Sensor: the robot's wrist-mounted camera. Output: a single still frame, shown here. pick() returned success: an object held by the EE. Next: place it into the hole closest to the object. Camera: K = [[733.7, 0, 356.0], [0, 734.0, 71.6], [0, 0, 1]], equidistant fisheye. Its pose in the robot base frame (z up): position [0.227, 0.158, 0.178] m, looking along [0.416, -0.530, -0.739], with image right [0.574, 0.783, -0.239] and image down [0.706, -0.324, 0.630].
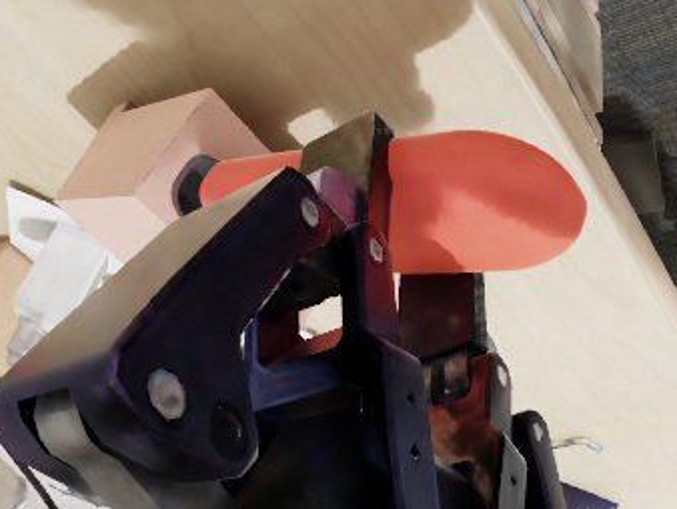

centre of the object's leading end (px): [251, 217]
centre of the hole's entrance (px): [232, 220]
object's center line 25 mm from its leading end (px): [305, 215]
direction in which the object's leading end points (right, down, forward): [-0.70, 0.17, 0.69]
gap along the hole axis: 12.6 mm
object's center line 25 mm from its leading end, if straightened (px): [305, 215]
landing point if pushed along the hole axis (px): [227, 218]
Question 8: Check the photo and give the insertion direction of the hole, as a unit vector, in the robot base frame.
[0.00, -0.97, -0.23]
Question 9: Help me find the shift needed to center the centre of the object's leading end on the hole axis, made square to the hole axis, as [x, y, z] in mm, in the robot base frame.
[1.8, 0.2, -0.7]
